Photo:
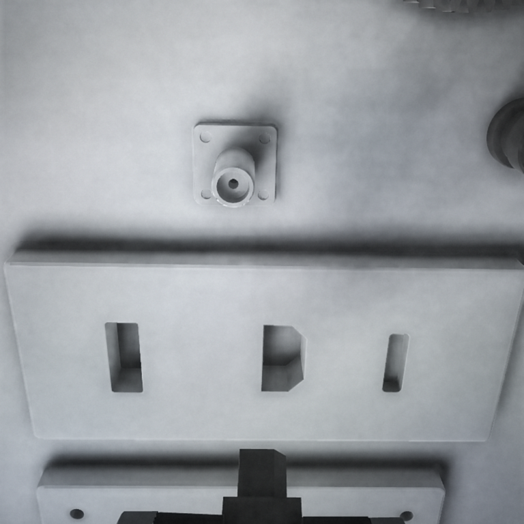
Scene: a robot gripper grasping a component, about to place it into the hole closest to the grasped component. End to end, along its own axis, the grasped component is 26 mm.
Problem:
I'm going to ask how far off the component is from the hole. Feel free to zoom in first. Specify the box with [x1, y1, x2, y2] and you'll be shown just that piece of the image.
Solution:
[110, 214, 420, 524]
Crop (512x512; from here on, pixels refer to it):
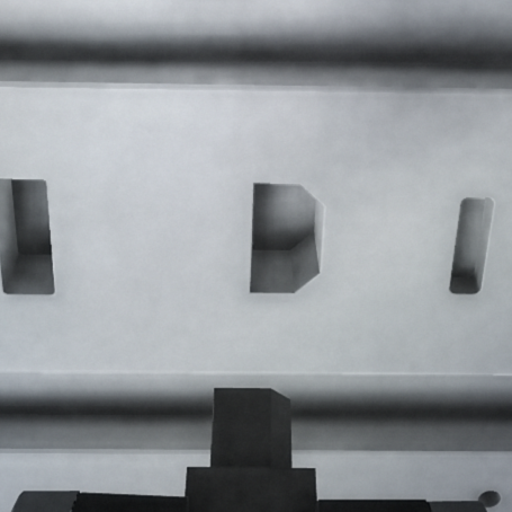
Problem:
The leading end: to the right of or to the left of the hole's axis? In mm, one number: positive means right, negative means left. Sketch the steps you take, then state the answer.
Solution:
Leading end at [252, 431], hole at [286, 240]
Gap along the axis ≈ 34.4 mm
Pushed straight in, it lands at [248, 251]
Its miss has a component of 38.5 px left
Scale that way ≈ 6.94 px/mm
Offset = 38.5 / 6.94 = 5.5 mm
Answer: -5.5
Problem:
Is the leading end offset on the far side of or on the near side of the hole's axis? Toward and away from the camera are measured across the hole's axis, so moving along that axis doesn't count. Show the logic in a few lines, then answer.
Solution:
Leading end at [252, 431], hole at [286, 240]
Gap along the axis ≈ 34.4 mm
Pushed straight in, it lands at [248, 251]
Its miss has a component of 8.1 px to the far side
Scale that way ≈ 5.81 px/mm
Offset = 8.1 / 5.81 = 1.4 mm
Answer: far side
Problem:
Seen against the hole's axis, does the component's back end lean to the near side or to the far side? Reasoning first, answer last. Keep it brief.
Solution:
If it were straight, the component would be seen about 45° from end-on
It's seen about 59° from end-on
Its back end leans 59 - 45 = 14° to the far side, so its leading end points to the near side
Answer: far side
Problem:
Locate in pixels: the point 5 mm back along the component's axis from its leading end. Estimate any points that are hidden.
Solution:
[251, 474]
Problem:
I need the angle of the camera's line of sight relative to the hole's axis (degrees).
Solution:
34°
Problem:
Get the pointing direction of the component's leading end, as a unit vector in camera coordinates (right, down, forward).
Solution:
[0.01, -0.61, 0.79]
